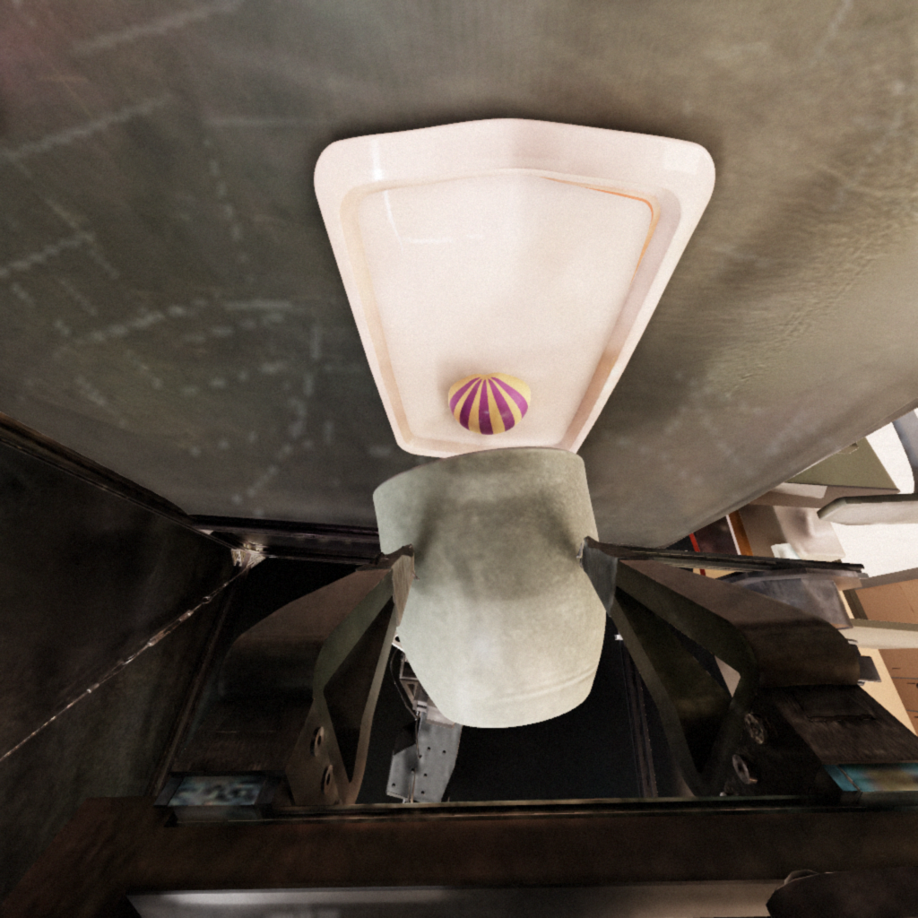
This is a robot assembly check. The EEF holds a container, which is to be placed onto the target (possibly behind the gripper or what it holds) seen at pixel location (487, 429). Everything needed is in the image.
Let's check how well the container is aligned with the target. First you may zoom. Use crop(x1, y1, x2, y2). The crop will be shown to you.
crop(380, 340, 740, 700)
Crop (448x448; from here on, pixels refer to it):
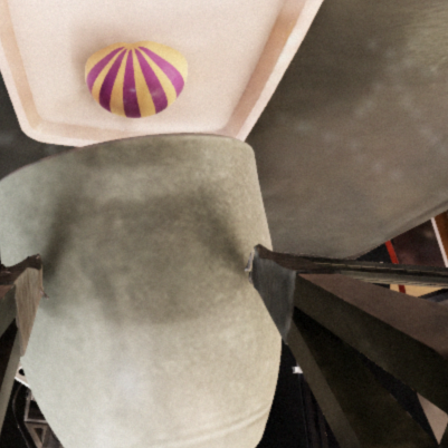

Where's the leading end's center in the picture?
[123, 178]

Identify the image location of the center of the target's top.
[134, 111]

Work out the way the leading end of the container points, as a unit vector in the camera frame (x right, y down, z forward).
[-0.14, -0.94, 0.32]

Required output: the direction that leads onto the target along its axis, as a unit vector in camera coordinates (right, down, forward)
[0.09, -0.86, 0.50]

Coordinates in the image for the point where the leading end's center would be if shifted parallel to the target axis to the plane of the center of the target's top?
[127, 113]

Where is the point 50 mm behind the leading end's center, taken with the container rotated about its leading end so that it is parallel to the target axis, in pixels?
[116, 282]

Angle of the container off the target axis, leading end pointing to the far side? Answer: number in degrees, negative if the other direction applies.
-12

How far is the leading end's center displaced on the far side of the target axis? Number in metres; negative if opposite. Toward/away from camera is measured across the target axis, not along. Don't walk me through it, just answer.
0.0029

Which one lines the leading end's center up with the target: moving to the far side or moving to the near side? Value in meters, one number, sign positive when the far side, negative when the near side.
-0.0029

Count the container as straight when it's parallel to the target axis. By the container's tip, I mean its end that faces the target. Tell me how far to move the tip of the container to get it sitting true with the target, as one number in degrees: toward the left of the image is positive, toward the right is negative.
-13°

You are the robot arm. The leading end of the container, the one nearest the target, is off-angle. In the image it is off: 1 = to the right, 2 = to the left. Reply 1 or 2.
2

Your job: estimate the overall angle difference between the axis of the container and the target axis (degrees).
17°
